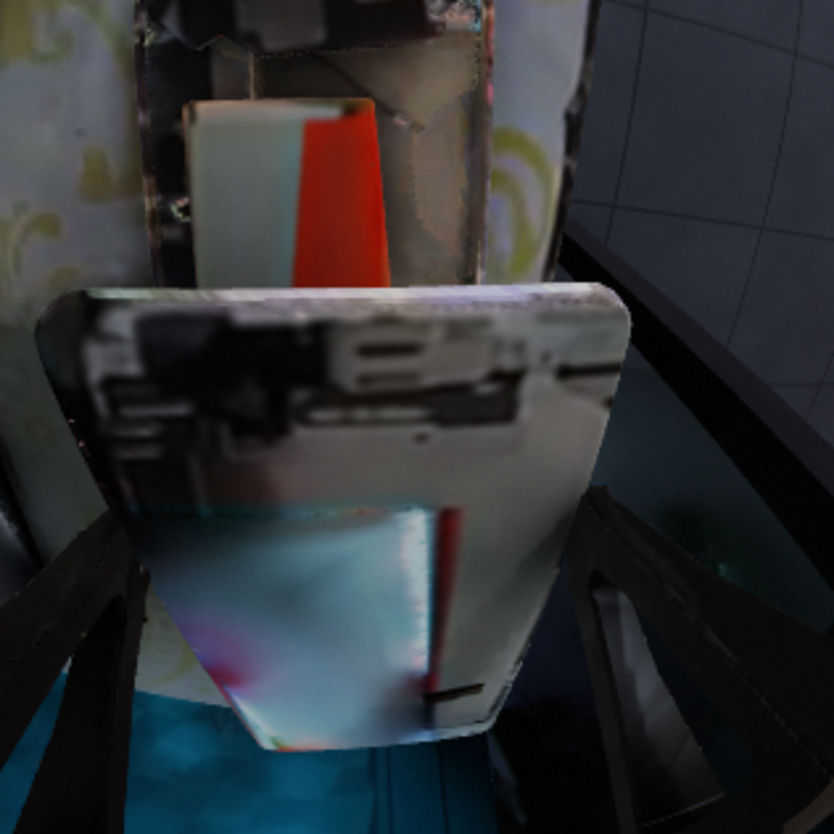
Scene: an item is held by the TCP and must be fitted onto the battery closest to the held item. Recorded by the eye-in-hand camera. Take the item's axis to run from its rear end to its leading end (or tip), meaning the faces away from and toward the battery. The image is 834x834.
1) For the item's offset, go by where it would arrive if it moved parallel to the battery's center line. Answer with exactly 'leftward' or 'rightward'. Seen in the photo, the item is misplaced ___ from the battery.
rightward
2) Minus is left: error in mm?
12.2 mm
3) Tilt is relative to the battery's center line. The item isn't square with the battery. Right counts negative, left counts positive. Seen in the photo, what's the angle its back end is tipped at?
-4°
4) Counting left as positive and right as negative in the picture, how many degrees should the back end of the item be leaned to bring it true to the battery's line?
4°
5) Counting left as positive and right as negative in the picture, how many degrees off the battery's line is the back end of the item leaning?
-4°
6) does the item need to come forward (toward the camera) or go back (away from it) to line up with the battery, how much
forward, 33.2 mm
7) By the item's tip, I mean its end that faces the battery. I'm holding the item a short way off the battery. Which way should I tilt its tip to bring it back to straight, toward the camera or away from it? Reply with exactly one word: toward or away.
away
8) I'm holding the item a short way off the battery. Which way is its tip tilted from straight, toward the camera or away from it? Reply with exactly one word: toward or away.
toward
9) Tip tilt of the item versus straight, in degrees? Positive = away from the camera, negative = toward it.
-8°
